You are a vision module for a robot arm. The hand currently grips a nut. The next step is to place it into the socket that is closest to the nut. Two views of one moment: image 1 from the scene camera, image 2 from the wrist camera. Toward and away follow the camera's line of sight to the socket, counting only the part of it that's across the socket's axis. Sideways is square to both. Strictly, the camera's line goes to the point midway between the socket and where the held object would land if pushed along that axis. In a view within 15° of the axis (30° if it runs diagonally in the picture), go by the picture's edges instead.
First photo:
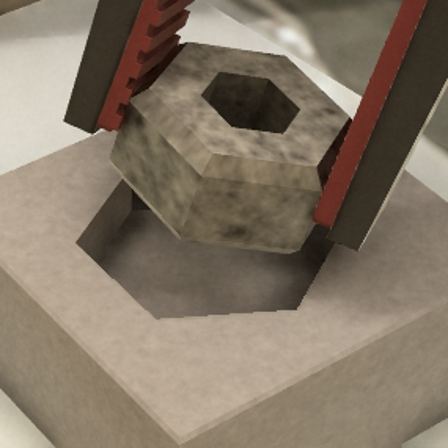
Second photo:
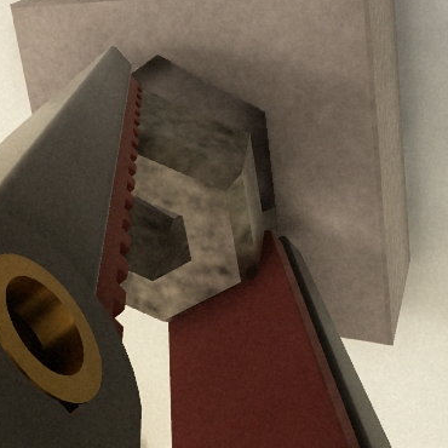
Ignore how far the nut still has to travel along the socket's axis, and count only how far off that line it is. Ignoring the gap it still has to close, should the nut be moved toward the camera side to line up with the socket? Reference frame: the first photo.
Yes
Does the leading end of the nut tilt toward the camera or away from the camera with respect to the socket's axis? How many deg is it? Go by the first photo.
Toward, 2°
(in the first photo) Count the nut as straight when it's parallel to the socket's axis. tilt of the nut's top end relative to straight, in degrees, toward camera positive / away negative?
-2°
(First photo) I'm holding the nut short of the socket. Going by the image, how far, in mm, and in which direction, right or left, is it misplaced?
1.1 mm, right
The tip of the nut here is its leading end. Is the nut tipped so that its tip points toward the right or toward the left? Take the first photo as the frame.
Its tip points toward the left.
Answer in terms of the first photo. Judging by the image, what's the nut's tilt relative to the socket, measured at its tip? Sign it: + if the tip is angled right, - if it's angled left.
-13°
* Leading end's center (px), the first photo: [221, 184]
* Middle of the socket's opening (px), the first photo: [210, 234]
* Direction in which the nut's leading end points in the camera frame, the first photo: [-0.25, 0.78, 0.57]
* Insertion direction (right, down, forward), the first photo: [-0.02, 0.79, 0.61]
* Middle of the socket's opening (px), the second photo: [173, 163]
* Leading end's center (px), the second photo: [165, 180]
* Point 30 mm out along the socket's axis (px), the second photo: [86, 254]
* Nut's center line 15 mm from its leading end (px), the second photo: [144, 237]
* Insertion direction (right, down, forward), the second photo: [0.43, -0.29, 0.85]
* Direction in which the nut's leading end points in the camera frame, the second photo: [0.23, -0.39, 0.89]
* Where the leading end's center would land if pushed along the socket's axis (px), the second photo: [184, 160]
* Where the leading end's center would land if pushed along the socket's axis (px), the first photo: [219, 225]
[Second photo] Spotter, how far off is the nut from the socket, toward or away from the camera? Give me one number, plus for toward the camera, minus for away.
+2.2 mm
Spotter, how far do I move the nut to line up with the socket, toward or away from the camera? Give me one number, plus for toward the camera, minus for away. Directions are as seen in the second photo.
-2.2 mm
